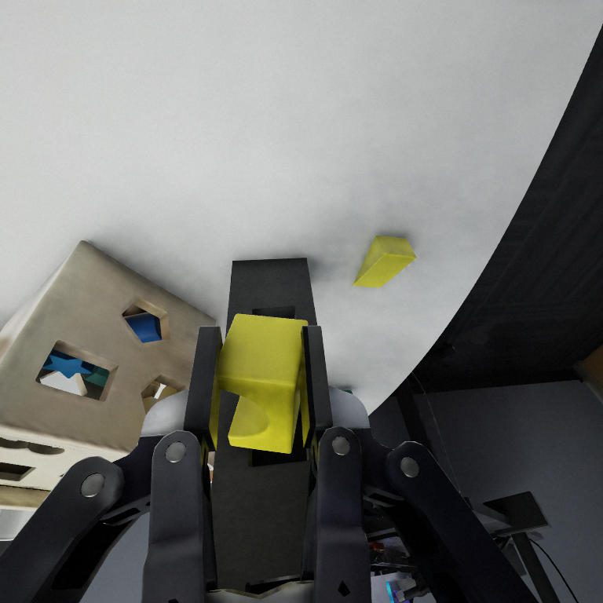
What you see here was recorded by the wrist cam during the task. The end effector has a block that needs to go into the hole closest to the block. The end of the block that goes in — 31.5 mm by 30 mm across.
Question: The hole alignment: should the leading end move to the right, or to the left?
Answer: right

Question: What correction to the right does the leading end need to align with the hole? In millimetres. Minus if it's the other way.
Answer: 4.8

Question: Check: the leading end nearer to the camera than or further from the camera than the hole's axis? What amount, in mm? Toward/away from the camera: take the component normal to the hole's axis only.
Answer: nearer, 0.6 mm
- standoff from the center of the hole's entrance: 19.0 mm
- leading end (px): x=267, y=419
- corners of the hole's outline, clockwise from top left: x=249, y=405, x=304, y=401, x=310, y=461, x=248, y=467
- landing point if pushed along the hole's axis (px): x=269, y=434

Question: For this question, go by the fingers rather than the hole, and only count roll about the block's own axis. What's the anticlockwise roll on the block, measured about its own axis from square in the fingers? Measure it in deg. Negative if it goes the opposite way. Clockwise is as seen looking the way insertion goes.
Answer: -13
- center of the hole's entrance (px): x=278, y=431
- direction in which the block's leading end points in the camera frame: [-0.03, 0.71, 0.70]
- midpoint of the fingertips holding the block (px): x=261, y=338

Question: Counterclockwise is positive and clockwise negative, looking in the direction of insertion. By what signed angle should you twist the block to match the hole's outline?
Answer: +13°

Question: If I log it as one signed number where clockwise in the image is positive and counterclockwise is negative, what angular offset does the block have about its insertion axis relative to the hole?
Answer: 13°
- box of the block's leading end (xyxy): [229, 387, 301, 456]

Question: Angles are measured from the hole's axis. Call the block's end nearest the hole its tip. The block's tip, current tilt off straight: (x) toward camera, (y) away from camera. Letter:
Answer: x
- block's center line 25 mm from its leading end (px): x=265, y=393
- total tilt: 2°
